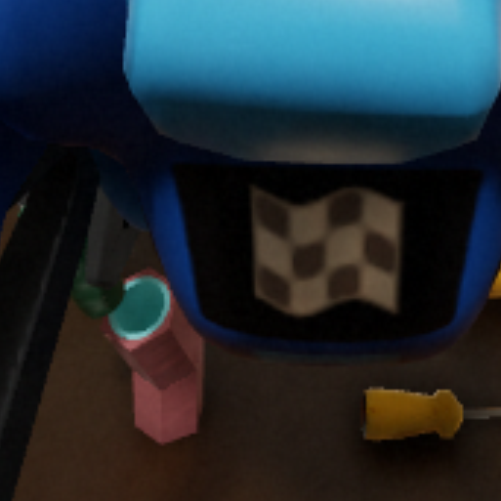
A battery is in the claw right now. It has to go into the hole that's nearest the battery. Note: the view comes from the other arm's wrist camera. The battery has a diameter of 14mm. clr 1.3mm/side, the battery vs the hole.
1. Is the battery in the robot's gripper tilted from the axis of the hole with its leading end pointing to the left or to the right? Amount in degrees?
1° left
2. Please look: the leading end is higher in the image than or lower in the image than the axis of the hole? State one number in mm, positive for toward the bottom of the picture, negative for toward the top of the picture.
6
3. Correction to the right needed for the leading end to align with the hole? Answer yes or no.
Yes
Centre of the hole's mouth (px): (139, 306)
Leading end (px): (102, 295)
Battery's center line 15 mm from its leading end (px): (86, 272)
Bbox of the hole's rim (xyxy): [114, 281, 164, 333]
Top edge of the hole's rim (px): (144, 281)
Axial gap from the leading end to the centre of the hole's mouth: 24 mm
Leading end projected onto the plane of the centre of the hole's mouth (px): (126, 327)
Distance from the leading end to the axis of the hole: 7 mm
